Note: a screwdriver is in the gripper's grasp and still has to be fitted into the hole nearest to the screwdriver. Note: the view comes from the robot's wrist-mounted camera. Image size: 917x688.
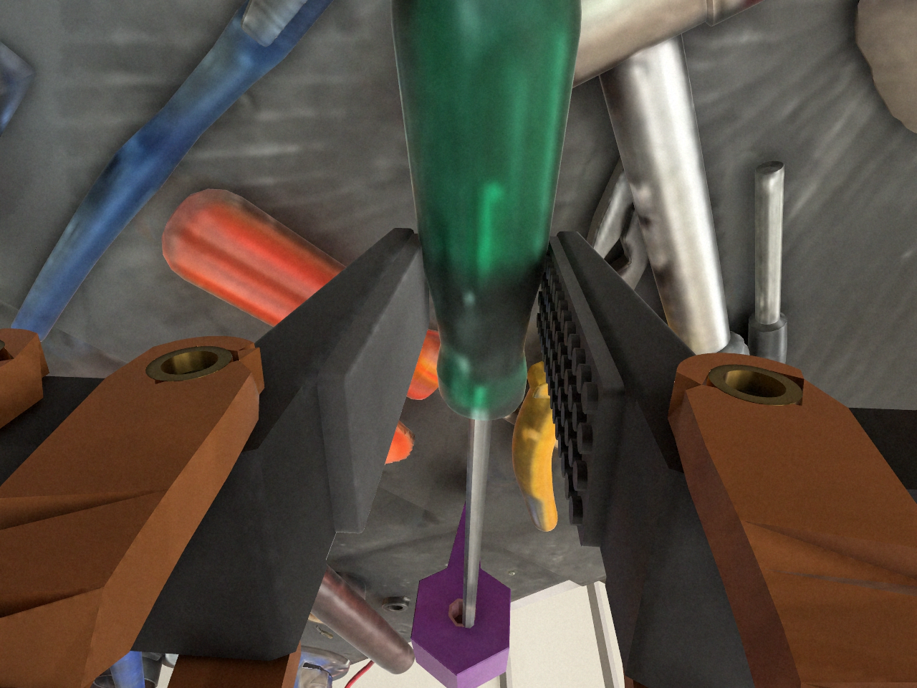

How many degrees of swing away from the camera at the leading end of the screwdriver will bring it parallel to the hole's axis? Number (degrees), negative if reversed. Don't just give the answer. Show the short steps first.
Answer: Leading end at (468, 622)
50 mm back along its center line: (468, 562)
If it were straight, that would be at (467, 570)
The difference has a component of 8.5 px away from the camera
At about 2.85 px/mm, that's 8.5 / 2.85 = 3.0 mm
Its rear end leans asin(3.0 / 50) = 3° that way, so its leading end points toward the camera
Final answer: 3
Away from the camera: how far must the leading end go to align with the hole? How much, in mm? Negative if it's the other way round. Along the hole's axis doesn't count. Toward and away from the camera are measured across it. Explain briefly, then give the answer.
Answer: Leading end at (468, 622), hole at (462, 612)
Gap along the axis ≈ 2.1 mm
Pushed straight in, it lands at (468, 624)
Its miss has a component of 12.1 px toward the camera
Scale that way ≈ 2.55 px/mm
Offset = 12.1 / 2.55 = 4.7 mm
Final answer: 4.7
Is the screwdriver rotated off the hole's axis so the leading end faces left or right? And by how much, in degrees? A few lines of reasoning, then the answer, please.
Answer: Leading end at (468, 622)
50 mm back along its center line: (468, 562)
If it were straight, that would be at (467, 570)
The difference has a component of 1.5 px right
At about 2.85 px/mm, that's 1.5 / 2.85 = 0.5 mm
Its rear end leans asin(0.5 / 50) = 1° that way, so its leading end points left
Final answer: Left, 1 degree
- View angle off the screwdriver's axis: 22 degrees
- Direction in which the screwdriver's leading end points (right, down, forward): [0.01, 0.77, 0.64]
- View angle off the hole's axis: 19 degrees
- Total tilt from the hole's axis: 3 degrees
